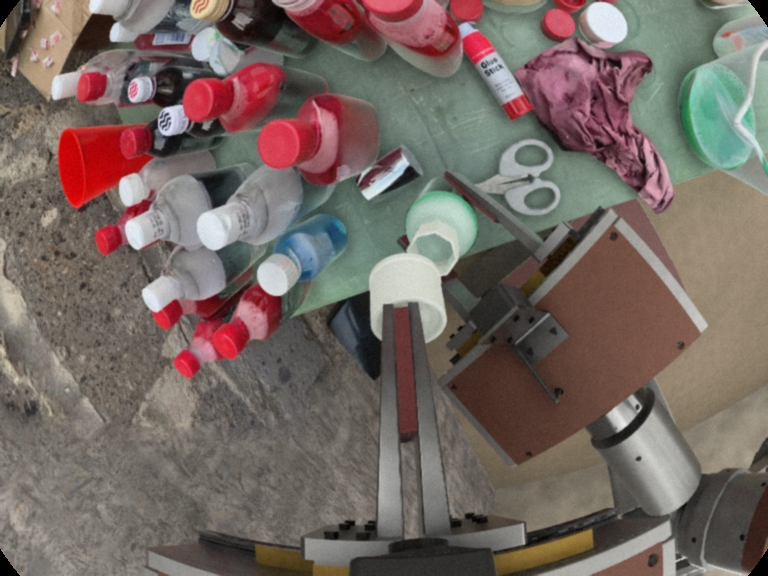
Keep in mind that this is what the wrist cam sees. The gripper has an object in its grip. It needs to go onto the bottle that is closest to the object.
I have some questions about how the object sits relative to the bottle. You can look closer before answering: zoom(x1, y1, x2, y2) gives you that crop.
zoom(350, 170, 510, 330)
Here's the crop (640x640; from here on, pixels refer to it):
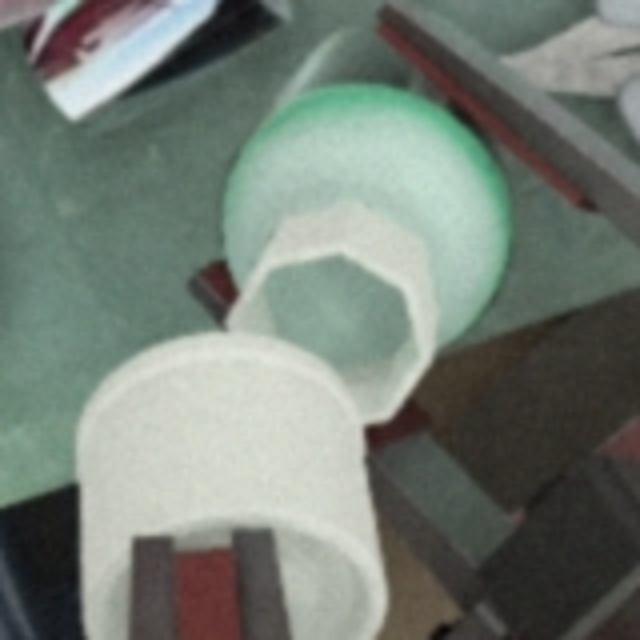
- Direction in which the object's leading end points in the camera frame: [-0.02, -0.69, 0.73]
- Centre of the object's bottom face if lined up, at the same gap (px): (302, 420)
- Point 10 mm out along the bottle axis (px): (317, 373)
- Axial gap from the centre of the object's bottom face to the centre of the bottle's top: 22.5 mm
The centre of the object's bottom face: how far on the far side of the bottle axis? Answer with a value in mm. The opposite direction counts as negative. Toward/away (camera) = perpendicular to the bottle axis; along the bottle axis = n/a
5.8
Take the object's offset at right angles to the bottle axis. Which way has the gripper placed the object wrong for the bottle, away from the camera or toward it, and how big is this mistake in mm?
Away from the camera, 5.8 mm.
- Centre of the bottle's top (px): (328, 340)
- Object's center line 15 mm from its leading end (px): (228, 537)
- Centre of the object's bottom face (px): (218, 438)
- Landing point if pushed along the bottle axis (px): (254, 357)
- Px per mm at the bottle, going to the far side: 7.5
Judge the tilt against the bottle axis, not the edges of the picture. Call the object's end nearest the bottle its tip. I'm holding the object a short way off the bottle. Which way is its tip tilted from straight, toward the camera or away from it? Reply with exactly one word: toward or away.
toward
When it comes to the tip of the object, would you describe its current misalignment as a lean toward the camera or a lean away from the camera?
Toward
